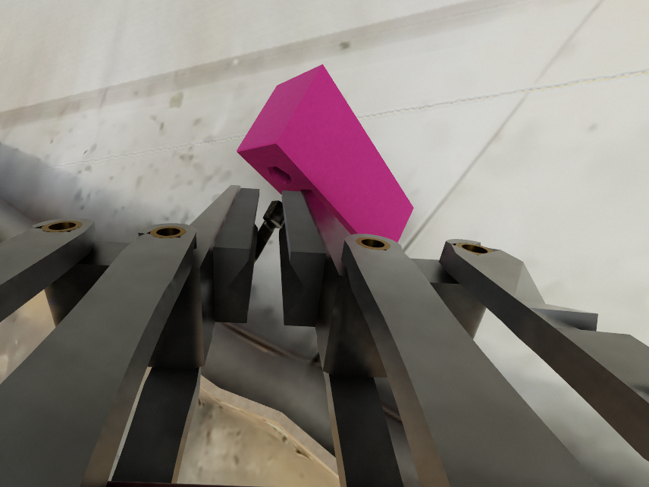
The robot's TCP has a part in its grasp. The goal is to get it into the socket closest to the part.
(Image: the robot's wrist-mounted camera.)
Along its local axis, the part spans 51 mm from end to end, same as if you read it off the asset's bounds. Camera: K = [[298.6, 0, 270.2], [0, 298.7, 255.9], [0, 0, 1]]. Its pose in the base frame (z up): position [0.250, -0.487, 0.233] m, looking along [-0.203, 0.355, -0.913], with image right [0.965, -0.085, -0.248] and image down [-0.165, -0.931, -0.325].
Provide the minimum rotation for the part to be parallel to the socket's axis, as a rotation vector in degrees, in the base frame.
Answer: [2, -2, -2]
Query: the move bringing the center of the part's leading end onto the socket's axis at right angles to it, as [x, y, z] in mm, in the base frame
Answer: [-5.8, 4.0, 1.4]
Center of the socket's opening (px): [279, 175]
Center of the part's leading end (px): [281, 206]
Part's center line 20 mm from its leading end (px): [258, 246]
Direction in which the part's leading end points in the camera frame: [0.46, -0.86, 0.23]
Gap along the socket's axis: 12.2 mm
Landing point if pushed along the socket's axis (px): [294, 182]
